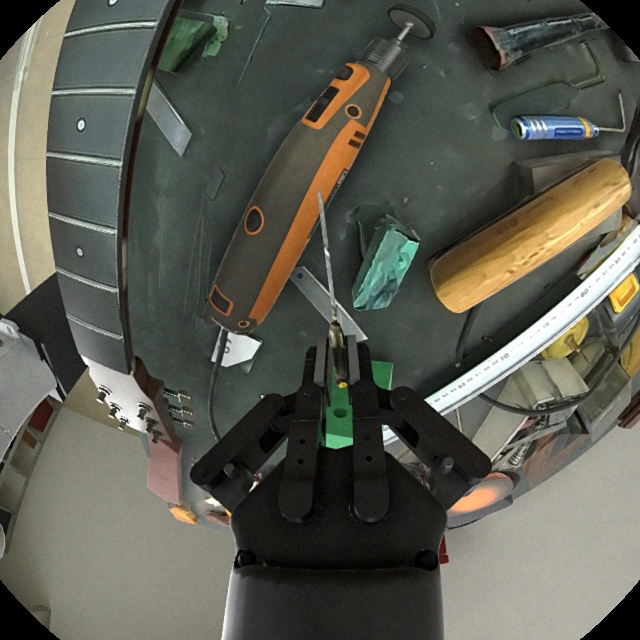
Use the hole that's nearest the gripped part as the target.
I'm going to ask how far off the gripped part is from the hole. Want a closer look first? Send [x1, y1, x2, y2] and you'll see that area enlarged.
[290, 340, 390, 440]
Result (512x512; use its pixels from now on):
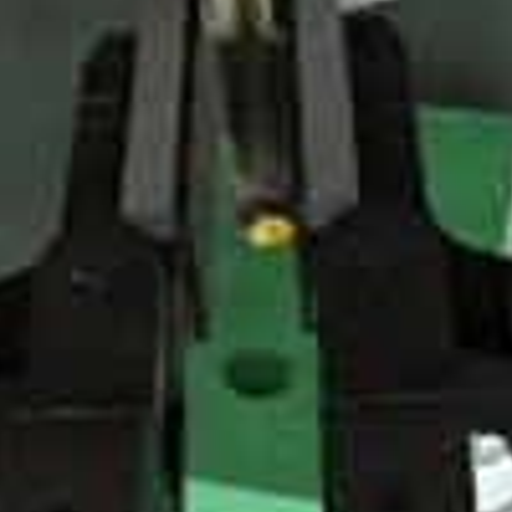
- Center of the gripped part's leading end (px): (267, 230)
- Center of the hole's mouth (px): (257, 373)
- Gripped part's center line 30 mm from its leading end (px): (248, 58)
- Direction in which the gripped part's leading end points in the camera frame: [0.13, 0.83, 0.55]
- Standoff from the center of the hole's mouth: 32.3 mm
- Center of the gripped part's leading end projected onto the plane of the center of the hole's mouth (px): (281, 371)
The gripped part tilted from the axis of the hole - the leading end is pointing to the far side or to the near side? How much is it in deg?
Near side, 2°
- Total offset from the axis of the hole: 3.5 mm
